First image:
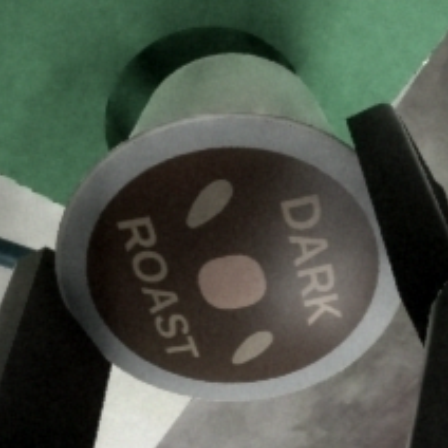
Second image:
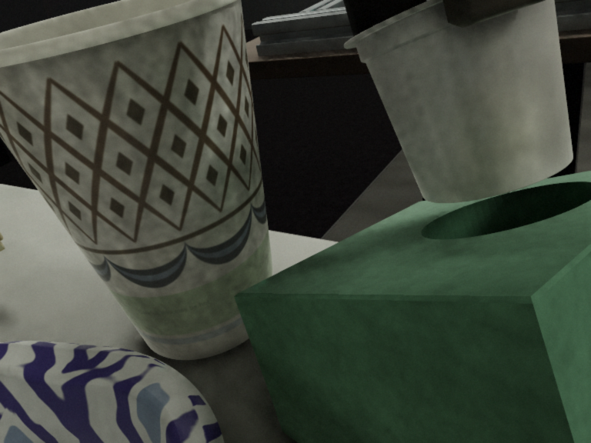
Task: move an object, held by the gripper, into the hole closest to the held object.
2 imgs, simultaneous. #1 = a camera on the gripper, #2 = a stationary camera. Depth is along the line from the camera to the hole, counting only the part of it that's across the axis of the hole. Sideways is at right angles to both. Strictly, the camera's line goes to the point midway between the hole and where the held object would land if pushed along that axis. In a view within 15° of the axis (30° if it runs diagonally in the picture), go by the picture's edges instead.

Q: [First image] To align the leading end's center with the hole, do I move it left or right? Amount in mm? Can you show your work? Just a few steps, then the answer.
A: Leading end at [232, 141], hole at [207, 125]
Gap along the axis ≈ 8.3 mm
Pushed straight in, it lands at [228, 124]
Its miss has a component of 20.6 px right
Scale that way ≈ 4.84 px/mm
Offset = 20.6 / 4.84 = 4.3 mm
Final answer: 4.3 mm left
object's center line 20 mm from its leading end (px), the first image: [231, 193]
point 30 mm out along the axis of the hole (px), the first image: [220, 198]
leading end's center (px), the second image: [493, 176]
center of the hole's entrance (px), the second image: [504, 209]
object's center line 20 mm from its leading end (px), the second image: [472, 101]
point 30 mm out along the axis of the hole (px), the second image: [470, 94]
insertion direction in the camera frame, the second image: [0.33, 0.94, 0.11]
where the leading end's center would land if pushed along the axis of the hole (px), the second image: [502, 206]
